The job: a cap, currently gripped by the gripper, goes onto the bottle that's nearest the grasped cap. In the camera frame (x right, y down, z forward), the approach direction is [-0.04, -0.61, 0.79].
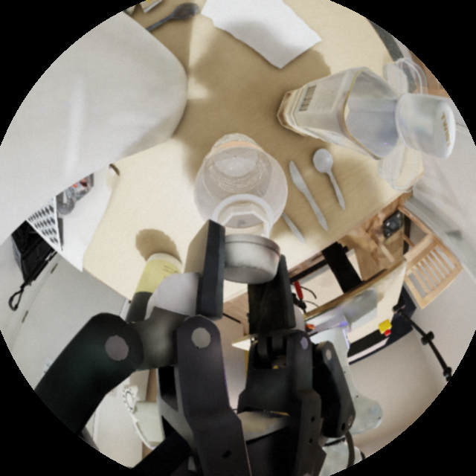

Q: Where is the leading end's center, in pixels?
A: (245, 251)
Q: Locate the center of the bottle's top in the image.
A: (244, 233)
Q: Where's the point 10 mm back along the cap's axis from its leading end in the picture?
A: (243, 272)
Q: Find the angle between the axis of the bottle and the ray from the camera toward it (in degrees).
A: 36°
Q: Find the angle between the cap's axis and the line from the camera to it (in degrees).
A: 64°
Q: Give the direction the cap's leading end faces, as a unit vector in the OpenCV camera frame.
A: [0.11, -0.86, 0.49]
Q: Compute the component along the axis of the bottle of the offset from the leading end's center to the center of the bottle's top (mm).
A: 7.8 mm
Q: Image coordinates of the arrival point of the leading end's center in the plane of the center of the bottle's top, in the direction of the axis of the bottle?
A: (244, 240)
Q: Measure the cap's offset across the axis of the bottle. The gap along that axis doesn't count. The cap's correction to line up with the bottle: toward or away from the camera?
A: Toward
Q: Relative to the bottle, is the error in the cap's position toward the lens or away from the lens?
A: Away from the lens
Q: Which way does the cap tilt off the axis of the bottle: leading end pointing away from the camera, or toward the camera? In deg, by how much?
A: toward, 22°
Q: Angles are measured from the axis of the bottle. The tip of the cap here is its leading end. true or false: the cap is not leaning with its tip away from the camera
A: true
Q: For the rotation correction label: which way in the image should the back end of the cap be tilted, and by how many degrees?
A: Right, 11°
